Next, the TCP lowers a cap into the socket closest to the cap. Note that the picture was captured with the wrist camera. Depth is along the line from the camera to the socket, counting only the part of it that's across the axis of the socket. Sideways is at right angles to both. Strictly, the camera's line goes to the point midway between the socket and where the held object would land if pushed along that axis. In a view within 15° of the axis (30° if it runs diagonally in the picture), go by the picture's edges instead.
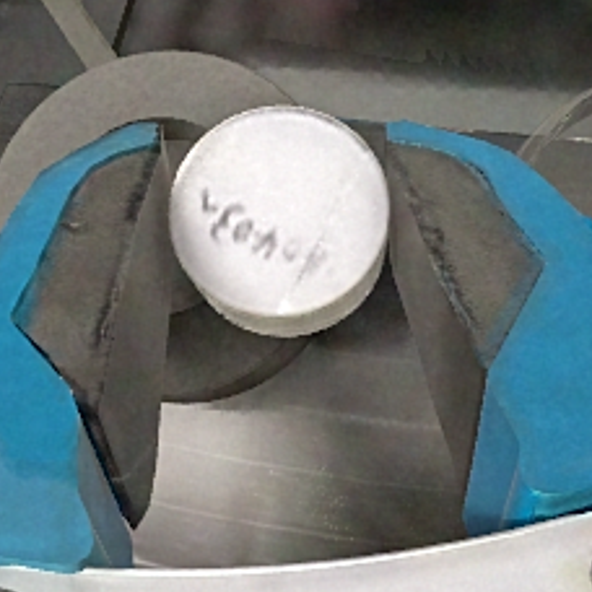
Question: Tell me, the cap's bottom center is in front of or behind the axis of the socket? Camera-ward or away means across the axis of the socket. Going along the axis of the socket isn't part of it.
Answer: In front

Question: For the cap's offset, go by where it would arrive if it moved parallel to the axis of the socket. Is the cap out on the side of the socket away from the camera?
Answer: No

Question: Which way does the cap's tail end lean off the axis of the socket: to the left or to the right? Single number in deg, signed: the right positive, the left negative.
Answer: 0
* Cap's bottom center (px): [286, 237]
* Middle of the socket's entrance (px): [151, 212]
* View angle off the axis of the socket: 22°
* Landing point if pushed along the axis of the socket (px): [287, 242]
